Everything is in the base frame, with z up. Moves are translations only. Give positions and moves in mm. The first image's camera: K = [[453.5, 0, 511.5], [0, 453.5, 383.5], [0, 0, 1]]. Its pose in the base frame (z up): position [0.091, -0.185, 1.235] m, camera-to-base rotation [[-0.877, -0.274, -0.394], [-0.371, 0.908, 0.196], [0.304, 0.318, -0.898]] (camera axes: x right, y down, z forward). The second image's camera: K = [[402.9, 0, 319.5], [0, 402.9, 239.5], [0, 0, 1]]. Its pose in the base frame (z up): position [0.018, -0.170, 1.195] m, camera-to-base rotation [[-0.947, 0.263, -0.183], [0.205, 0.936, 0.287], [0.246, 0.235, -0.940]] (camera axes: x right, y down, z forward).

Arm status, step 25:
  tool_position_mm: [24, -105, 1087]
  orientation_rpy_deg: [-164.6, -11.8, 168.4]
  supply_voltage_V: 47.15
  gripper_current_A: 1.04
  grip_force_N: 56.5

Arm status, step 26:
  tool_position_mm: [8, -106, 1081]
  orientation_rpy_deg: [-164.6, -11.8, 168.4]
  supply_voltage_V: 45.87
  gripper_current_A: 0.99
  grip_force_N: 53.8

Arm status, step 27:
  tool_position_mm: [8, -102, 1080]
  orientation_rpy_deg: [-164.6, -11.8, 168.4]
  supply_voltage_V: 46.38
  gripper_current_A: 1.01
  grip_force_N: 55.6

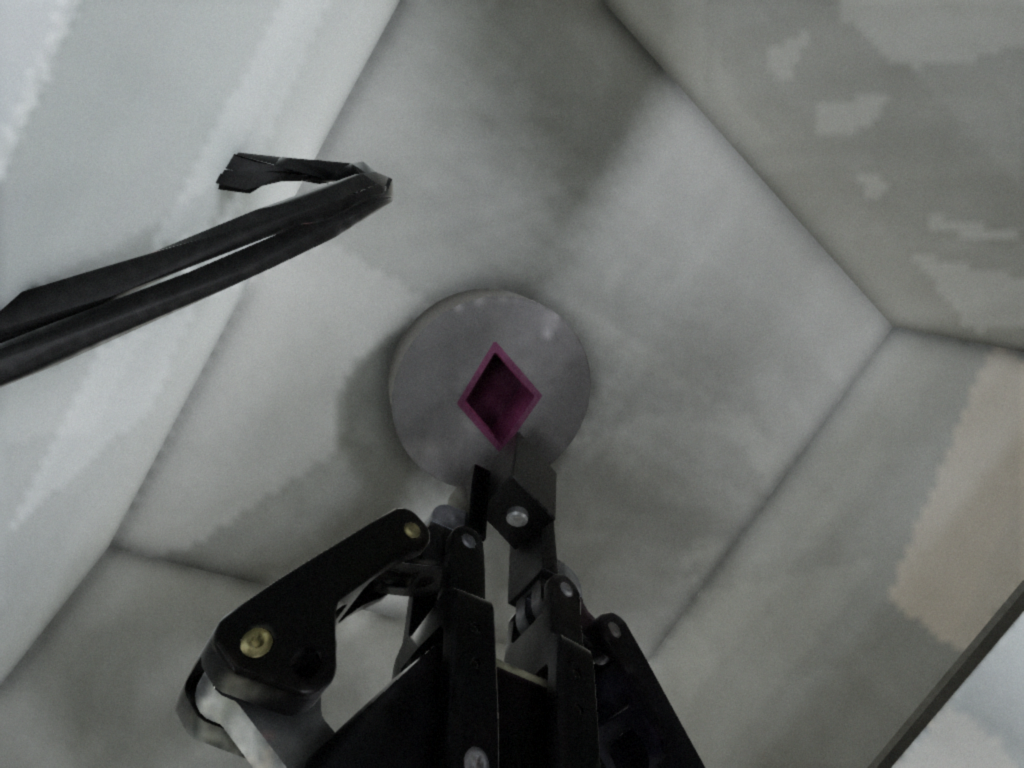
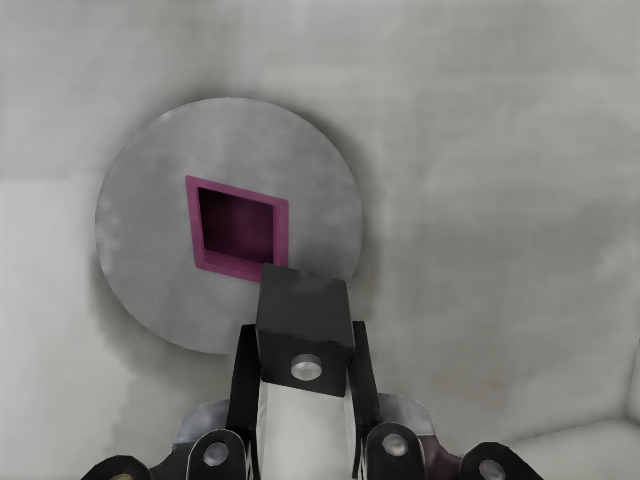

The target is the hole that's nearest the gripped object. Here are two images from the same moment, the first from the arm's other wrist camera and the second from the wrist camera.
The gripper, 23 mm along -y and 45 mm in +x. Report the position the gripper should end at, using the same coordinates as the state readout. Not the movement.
[53, -125, 1080]

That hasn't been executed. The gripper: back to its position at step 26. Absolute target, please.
[8, -106, 1081]

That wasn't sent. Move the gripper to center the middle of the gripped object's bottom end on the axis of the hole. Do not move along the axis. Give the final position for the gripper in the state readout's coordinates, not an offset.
[22, -124, 1080]
